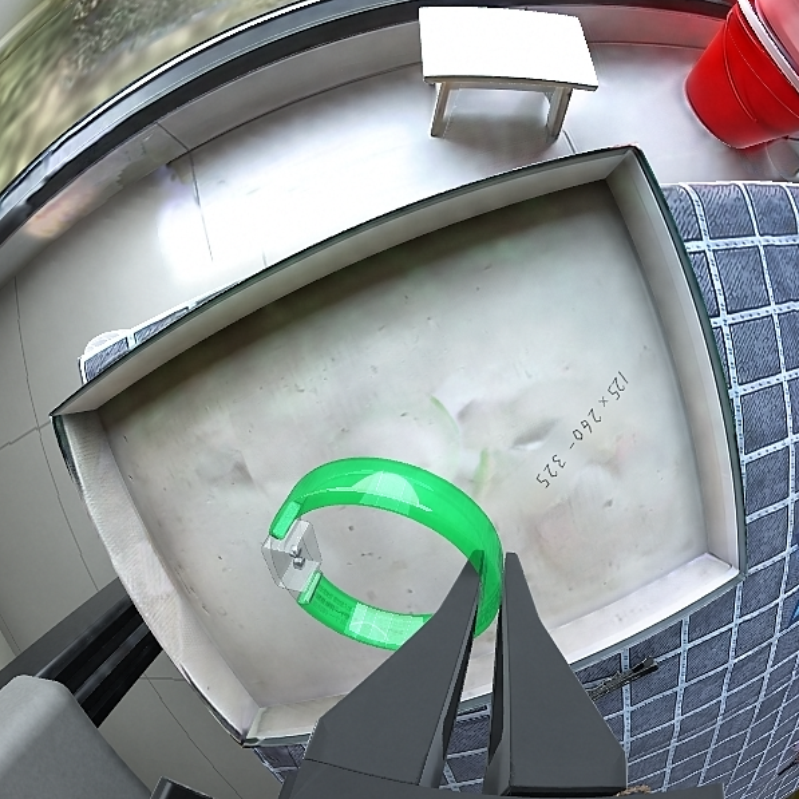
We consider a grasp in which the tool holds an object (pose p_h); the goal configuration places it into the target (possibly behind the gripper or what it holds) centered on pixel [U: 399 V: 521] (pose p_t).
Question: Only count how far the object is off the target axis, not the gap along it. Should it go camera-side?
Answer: Yes.
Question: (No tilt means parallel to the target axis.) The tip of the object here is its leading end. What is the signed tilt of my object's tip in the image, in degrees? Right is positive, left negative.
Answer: 6°
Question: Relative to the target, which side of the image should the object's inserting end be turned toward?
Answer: Left
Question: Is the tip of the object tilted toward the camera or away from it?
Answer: toward
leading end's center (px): (390, 554)
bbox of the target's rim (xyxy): [50, 146, 748, 745]
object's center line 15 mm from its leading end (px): (377, 590)
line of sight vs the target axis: 22°
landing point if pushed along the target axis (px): (395, 525)
